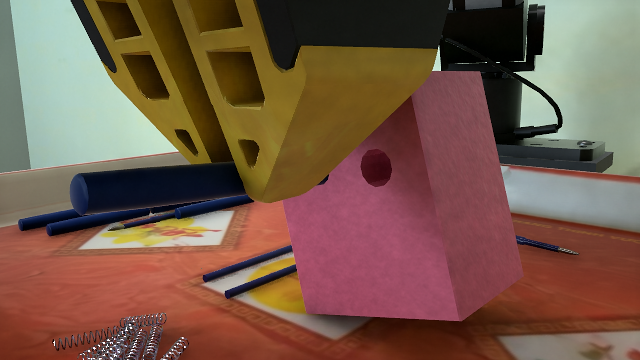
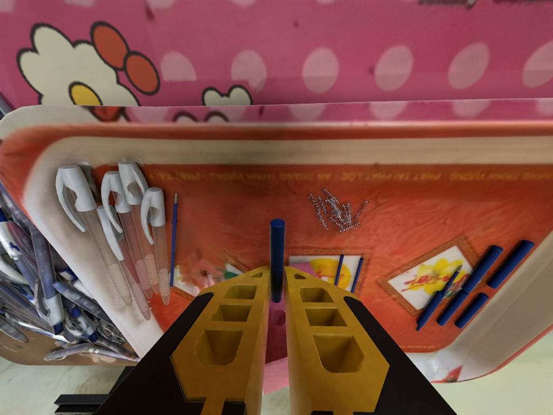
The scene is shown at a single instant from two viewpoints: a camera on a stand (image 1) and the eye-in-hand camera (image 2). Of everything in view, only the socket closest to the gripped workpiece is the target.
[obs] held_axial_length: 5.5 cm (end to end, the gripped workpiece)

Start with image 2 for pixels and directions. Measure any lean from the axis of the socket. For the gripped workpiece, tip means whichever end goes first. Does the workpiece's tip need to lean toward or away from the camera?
It needs to lean toward the camera.

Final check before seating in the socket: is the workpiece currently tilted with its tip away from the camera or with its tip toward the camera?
It is tilted with its tip 4° away from the camera.

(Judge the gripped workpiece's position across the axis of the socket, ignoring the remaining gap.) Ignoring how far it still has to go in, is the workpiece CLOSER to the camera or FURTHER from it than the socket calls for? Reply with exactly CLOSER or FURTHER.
CLOSER

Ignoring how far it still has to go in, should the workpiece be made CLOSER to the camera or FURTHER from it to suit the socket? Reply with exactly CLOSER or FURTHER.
FURTHER
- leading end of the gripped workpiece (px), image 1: (320, 170)
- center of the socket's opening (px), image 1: (375, 167)
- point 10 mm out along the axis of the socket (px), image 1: (352, 173)
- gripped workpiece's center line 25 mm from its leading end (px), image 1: (233, 179)
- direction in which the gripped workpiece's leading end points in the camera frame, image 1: [0.68, -0.08, 0.73]
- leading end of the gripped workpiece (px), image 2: (276, 297)
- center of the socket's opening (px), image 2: (279, 317)
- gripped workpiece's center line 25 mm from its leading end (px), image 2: (276, 269)
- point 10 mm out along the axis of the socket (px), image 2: (279, 308)
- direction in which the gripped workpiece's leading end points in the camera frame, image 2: [-0.01, 0.86, 0.51]
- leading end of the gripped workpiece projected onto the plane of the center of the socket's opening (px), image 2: (276, 321)
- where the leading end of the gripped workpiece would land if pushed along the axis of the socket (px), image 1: (381, 158)

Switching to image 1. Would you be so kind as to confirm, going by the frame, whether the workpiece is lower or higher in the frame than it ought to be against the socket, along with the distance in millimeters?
Higher, 2.2 mm

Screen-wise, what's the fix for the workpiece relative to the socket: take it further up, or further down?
Take it further down on the screen.

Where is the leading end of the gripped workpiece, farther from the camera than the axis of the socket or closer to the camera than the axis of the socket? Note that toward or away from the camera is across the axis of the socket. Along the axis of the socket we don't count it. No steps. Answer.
closer

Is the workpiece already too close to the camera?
Yes
